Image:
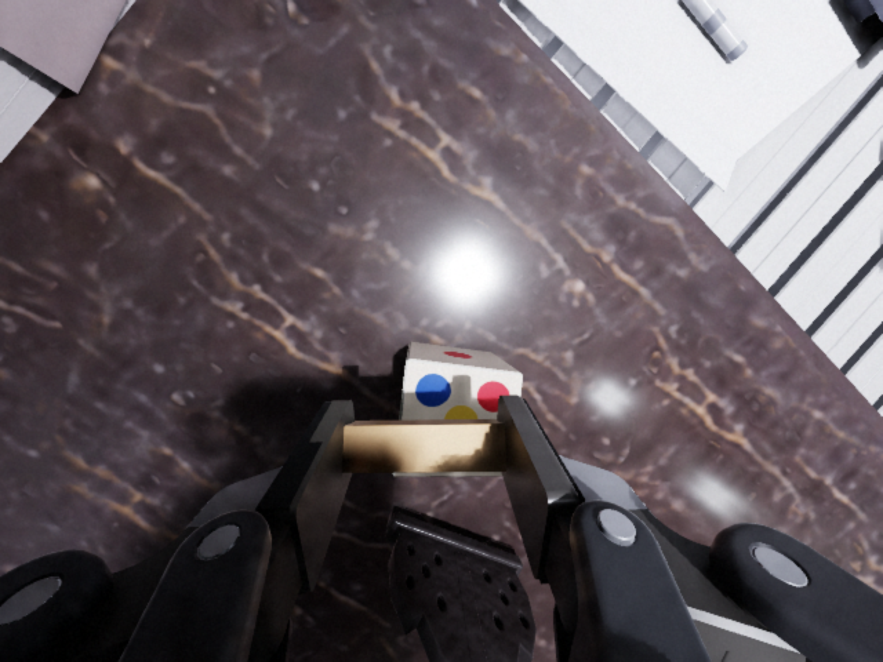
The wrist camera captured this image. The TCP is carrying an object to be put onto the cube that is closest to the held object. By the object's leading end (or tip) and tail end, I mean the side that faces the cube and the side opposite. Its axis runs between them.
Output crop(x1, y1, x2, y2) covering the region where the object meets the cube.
crop(230, 200, 540, 510)
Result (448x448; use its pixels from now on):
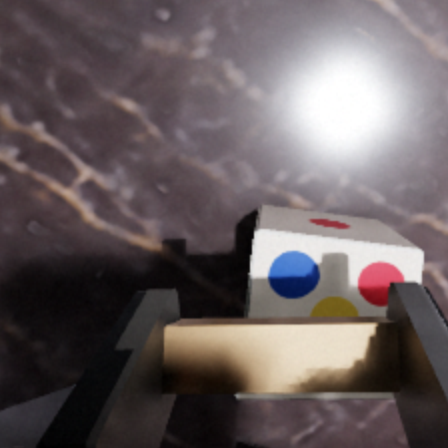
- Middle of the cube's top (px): (331, 321)
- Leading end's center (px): (282, 346)
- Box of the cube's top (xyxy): [236, 231, 426, 404]
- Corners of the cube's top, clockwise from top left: (247, 231), (426, 241), (408, 404), (236, 401)
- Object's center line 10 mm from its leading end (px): (283, 354)
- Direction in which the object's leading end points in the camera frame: [-0.08, 0.21, 0.97]
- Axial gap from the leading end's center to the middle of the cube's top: 36.6 mm
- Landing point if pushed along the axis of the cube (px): (278, 289)
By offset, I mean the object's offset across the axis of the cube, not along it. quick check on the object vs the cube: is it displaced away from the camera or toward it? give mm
toward the camera, 13.8 mm
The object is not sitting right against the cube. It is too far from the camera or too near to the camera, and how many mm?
Too near to the camera, by 13.8 mm.
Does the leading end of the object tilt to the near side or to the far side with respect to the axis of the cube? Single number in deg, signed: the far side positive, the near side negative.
17.7
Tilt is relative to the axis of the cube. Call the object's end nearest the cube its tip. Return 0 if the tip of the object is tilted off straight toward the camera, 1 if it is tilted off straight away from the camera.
1
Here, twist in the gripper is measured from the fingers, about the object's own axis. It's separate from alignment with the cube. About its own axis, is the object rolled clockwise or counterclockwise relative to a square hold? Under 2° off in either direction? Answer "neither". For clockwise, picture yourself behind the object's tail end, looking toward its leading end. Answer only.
neither
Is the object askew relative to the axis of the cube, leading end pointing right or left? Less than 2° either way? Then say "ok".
Left
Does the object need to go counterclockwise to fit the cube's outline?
No
